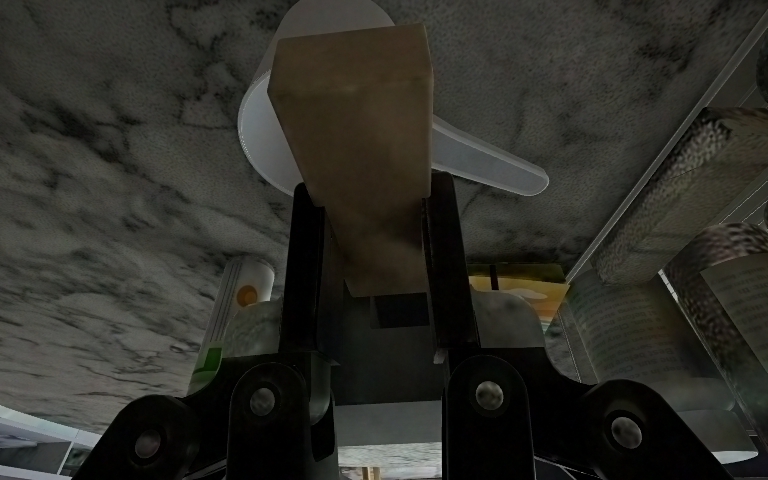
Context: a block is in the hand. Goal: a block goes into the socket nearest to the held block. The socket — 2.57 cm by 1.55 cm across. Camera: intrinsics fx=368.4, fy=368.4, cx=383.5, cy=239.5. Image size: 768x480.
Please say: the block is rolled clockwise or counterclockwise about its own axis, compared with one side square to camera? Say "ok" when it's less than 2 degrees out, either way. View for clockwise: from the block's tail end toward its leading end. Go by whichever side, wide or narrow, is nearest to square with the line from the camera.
clockwise
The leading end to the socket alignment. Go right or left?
right
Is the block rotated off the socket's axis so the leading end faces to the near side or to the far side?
far side
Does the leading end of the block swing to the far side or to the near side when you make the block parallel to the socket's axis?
near side
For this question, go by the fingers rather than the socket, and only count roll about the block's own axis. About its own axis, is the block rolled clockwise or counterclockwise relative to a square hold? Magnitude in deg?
counterclockwise, 1 degree
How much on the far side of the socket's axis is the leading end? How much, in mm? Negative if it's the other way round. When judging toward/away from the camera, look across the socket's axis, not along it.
7.7
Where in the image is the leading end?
[388, 275]
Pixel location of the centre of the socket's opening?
[409, 304]
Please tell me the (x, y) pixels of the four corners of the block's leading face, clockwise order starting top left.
[351, 259], [424, 253], [428, 292], [351, 298]
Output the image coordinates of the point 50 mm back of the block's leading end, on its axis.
[369, 168]
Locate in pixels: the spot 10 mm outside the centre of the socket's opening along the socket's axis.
[407, 288]
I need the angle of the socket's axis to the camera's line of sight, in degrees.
29 degrees
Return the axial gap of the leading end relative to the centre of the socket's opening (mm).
7.0 mm
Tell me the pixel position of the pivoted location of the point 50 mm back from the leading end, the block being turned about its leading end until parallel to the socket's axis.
[366, 149]
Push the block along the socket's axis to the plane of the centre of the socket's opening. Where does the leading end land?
[390, 286]
